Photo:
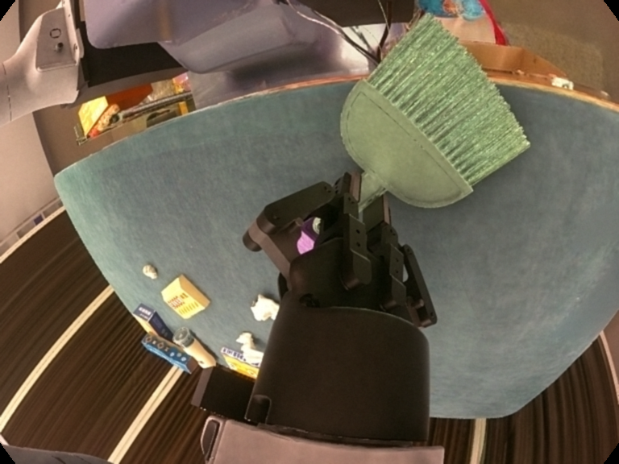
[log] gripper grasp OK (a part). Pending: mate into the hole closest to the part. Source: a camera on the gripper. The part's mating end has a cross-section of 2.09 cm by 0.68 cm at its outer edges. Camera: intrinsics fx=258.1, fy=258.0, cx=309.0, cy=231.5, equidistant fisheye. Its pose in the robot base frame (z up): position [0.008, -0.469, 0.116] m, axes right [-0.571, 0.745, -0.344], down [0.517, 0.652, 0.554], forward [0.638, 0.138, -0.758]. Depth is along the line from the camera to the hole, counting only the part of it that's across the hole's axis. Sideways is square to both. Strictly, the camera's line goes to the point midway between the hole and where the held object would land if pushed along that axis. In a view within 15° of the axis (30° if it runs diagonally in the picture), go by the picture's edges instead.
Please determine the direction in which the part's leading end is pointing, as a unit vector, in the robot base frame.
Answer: [1.00, -0.01, -0.02]
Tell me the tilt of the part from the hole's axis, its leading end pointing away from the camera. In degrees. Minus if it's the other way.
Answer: 1
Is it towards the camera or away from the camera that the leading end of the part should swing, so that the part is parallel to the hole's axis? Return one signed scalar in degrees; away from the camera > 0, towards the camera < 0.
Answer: -1
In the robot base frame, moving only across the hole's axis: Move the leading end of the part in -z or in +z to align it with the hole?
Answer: +z
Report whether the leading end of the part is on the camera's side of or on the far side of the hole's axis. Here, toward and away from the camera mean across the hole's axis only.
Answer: Far side
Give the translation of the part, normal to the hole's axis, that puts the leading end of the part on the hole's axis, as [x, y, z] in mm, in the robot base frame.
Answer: [0.0, -0.7, 5.0]
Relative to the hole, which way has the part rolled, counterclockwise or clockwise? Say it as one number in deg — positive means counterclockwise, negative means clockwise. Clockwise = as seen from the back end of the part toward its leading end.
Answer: 12
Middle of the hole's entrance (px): (314, 234)
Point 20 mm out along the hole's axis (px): (328, 222)
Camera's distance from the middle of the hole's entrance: 23.7 cm
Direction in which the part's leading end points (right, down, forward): [-0.57, 0.50, 0.65]
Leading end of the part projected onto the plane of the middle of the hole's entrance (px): (317, 231)
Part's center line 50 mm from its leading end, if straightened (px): (353, 199)
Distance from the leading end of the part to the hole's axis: 5.1 mm
